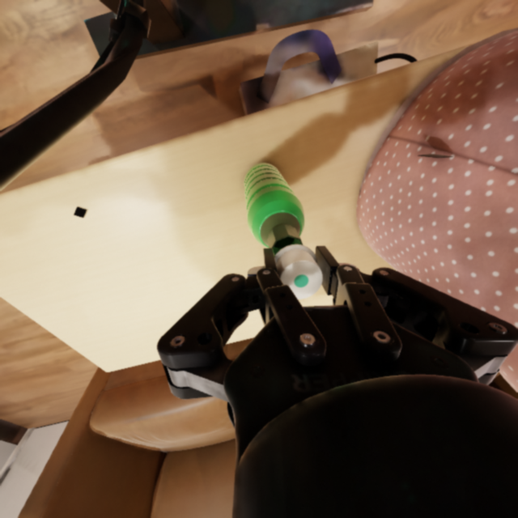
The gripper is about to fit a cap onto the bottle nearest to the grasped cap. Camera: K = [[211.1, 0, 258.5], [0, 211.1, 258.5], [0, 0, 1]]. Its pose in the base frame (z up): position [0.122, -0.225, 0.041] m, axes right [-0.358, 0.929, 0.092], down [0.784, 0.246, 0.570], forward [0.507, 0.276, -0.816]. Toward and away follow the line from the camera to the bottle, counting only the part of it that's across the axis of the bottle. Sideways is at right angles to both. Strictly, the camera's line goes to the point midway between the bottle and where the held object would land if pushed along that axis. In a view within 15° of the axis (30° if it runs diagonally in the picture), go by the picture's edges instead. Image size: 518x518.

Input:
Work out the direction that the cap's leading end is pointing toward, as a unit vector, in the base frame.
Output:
[0.17, 0.09, -0.98]
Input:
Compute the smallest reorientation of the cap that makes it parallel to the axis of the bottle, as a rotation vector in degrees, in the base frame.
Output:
[-5, 10, 0]
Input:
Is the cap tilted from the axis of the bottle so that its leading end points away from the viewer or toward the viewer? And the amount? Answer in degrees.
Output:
away, 10.6°
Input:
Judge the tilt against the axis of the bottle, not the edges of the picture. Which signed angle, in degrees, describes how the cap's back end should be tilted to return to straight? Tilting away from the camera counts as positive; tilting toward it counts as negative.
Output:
+10.6°
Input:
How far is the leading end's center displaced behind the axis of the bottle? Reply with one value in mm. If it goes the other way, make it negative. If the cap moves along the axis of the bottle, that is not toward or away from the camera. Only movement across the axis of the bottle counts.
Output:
2
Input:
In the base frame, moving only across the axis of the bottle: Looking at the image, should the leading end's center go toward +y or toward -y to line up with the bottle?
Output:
-y
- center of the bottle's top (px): [287, 250]
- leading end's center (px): [294, 265]
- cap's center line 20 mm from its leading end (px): [300, 278]
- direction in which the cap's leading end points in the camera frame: [-0.07, -0.41, 0.91]
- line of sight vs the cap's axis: 29.1°
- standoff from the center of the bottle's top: 19 mm
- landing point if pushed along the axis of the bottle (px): [288, 252]
